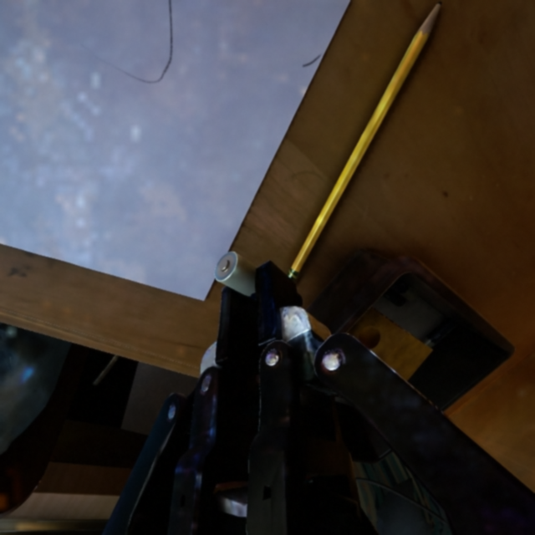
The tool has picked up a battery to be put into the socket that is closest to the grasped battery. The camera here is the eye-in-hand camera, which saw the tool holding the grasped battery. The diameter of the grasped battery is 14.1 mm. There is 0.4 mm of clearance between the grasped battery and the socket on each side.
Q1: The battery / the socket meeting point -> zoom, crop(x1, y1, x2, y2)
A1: crop(230, 170, 470, 410)
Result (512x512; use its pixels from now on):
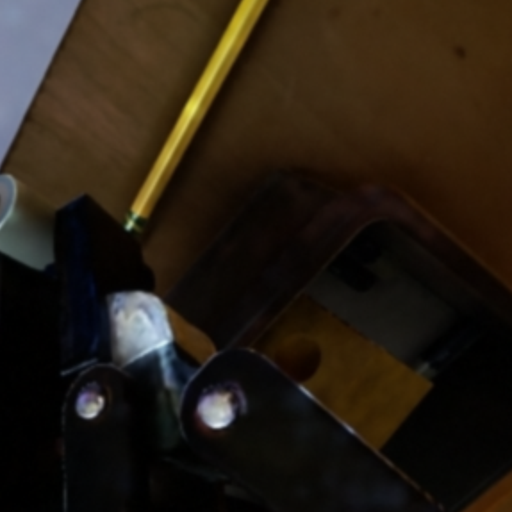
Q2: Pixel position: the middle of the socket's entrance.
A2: [296, 357]
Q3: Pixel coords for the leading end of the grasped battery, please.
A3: [132, 287]
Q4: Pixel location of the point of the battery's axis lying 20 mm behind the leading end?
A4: [83, 259]
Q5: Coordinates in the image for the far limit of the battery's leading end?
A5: [115, 277]
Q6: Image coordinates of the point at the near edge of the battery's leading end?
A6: [151, 299]
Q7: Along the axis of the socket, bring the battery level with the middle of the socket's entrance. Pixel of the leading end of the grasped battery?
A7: [267, 362]
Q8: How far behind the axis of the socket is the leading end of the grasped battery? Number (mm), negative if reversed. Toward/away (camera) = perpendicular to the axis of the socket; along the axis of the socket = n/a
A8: +8
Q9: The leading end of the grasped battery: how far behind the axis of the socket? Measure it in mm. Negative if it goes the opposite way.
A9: +8
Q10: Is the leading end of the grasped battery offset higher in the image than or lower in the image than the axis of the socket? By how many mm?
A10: 6 mm lower
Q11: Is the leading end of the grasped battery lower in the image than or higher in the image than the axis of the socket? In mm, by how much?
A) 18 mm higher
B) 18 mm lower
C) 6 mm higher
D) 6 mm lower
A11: D
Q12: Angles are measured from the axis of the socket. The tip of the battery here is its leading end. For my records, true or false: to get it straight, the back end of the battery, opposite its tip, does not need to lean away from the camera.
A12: False
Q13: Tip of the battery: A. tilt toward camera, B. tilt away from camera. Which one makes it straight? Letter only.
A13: A
